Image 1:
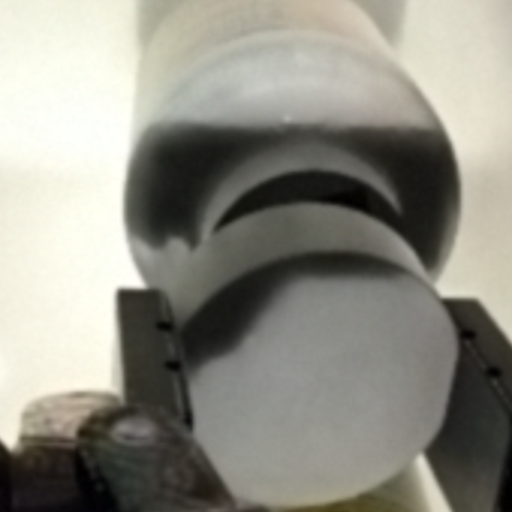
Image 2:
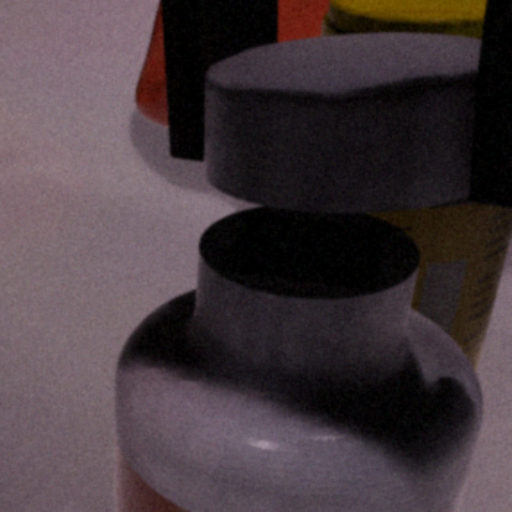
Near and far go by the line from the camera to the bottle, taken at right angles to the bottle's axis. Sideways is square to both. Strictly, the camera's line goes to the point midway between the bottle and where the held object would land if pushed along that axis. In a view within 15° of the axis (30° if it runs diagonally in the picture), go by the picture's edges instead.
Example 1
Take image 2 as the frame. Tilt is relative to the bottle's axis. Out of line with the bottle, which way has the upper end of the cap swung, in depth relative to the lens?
Away from the lens
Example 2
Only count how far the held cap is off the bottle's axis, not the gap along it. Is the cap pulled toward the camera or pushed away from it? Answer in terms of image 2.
pushed
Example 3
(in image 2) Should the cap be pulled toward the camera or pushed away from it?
pulled
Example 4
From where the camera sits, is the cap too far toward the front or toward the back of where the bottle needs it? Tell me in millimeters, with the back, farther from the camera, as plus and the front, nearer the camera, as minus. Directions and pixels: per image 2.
+3.0 mm
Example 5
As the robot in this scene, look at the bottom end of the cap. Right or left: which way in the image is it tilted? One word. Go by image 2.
right
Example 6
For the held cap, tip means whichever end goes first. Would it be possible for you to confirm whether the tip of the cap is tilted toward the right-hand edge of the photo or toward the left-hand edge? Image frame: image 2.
It is tilted toward the right-hand edge.
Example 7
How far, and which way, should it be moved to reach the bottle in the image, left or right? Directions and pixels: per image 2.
4.0 mm left
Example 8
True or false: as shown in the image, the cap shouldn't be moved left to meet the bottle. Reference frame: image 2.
False
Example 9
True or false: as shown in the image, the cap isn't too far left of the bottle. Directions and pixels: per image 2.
True
